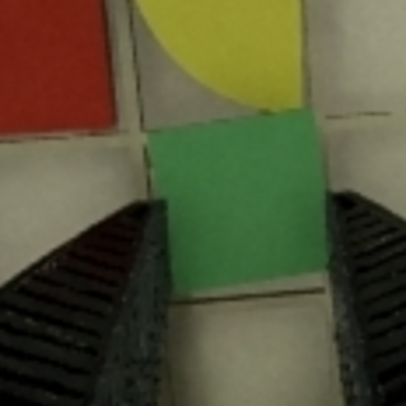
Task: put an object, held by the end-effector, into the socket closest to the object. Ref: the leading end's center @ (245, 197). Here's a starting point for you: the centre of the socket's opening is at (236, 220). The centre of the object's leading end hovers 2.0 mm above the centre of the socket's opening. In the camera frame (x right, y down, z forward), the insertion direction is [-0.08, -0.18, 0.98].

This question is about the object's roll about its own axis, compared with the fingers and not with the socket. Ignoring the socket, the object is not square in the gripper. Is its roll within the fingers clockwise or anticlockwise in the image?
Anticlockwise

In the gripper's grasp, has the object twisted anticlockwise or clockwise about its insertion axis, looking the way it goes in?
Anticlockwise

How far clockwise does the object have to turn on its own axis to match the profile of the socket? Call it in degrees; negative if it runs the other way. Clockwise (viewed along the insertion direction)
5

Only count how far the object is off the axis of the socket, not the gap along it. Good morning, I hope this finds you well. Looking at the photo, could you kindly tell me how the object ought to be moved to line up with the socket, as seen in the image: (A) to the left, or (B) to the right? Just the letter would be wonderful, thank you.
A

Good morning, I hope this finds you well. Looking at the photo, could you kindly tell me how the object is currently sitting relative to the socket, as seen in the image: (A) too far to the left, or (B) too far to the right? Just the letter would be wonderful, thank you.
B

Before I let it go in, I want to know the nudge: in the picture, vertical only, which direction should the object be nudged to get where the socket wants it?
Down
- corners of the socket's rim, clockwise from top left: (142, 143), (314, 131), (326, 293), (159, 307)
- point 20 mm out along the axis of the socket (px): (230, 249)
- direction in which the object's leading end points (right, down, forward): [-0.06, -0.16, 0.99]
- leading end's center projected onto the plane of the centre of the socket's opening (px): (245, 195)
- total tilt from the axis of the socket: 2 deg
